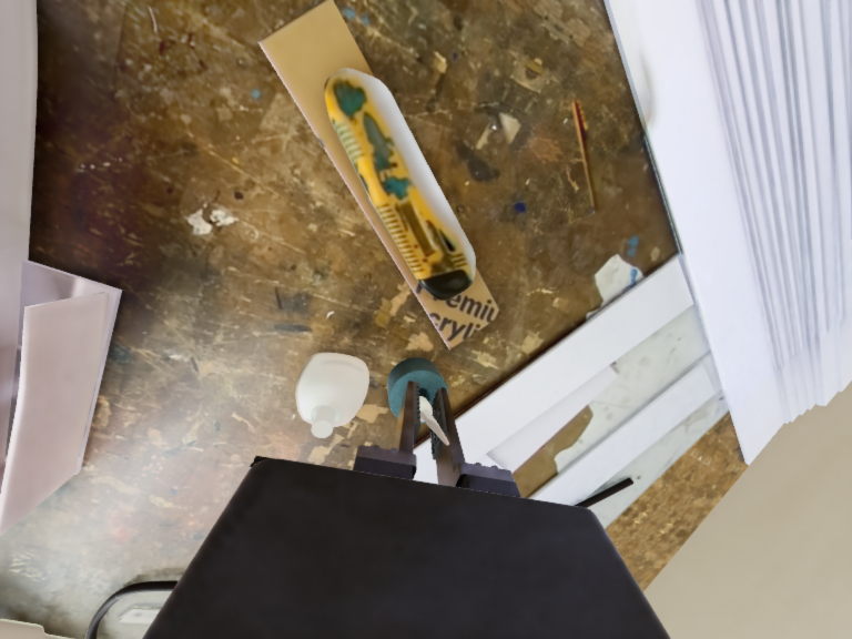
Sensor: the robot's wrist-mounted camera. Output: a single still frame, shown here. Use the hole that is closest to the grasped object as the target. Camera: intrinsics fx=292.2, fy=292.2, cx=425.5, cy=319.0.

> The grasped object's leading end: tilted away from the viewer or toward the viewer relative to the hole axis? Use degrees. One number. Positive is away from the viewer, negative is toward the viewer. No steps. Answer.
+20

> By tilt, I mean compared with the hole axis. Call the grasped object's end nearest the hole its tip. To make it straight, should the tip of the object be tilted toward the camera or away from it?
The tip should be tilted 20° toward the camera.

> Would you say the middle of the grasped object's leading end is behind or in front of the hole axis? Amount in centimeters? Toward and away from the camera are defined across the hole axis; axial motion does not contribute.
in front, 0.1 cm

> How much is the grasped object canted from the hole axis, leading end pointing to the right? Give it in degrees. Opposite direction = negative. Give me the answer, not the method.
-5

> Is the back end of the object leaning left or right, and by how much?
Right, 5°
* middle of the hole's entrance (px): [419, 398]
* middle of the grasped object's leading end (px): [418, 406]
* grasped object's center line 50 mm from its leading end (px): [433, 426]
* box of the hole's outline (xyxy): [408, 388, 430, 408]
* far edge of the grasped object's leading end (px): [422, 416]
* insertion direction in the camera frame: [-0.18, -0.26, 0.95]
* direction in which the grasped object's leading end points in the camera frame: [-0.18, 0.09, 0.98]
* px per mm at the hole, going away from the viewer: 1.2
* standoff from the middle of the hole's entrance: 1.1 cm
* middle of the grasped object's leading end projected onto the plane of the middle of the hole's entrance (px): [416, 398]
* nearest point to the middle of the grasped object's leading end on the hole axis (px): [422, 406]
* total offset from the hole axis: 0.2 cm
